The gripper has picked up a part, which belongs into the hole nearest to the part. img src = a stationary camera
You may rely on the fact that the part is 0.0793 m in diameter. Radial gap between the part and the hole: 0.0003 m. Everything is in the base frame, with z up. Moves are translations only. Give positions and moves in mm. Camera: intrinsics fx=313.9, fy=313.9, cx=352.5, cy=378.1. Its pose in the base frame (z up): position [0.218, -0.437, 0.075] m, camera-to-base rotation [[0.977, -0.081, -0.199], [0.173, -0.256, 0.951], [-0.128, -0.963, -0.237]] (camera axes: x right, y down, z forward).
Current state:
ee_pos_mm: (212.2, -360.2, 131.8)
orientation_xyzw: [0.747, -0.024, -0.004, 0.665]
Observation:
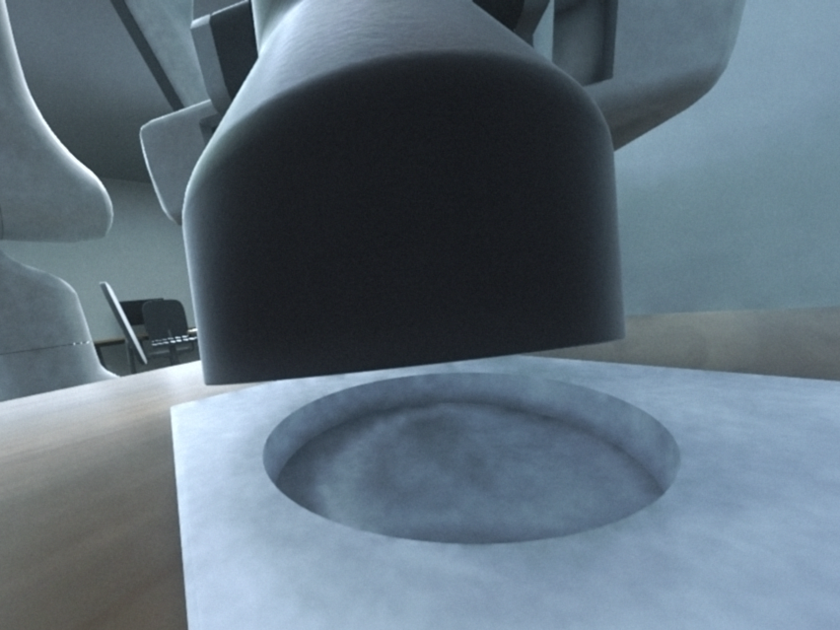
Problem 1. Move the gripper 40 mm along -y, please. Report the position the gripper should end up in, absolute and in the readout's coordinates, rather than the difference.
(212.2, -400.2, 131.8)
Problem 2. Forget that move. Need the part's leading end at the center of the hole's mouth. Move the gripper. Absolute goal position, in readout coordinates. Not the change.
(220.4, -359.2, 118.1)
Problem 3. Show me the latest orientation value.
[0.747, -0.024, -0.004, 0.665]
